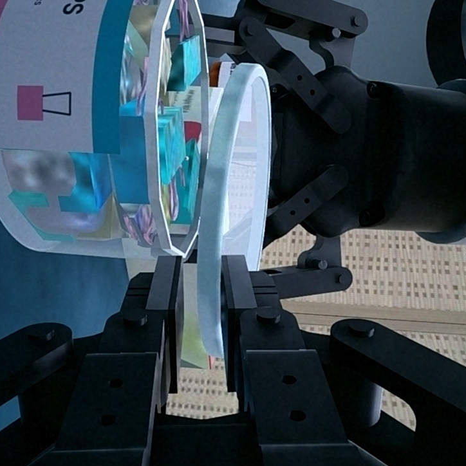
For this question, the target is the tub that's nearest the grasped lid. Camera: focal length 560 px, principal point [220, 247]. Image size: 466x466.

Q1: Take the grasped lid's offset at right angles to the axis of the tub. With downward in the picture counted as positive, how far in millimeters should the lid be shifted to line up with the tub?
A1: -30 mm
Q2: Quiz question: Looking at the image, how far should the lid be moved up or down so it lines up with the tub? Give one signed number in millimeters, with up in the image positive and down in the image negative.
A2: +30 mm
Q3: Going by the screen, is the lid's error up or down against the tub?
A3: The error is down on the screen.
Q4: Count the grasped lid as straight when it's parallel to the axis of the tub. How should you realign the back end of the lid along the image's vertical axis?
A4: Tilt it up
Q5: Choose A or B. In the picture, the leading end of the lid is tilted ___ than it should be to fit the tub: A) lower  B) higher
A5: B
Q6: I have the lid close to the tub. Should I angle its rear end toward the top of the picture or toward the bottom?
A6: Top
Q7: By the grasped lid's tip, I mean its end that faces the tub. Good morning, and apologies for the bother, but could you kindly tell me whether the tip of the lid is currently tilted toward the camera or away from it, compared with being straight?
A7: Away
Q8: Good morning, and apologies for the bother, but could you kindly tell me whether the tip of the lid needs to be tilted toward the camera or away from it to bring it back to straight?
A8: Toward
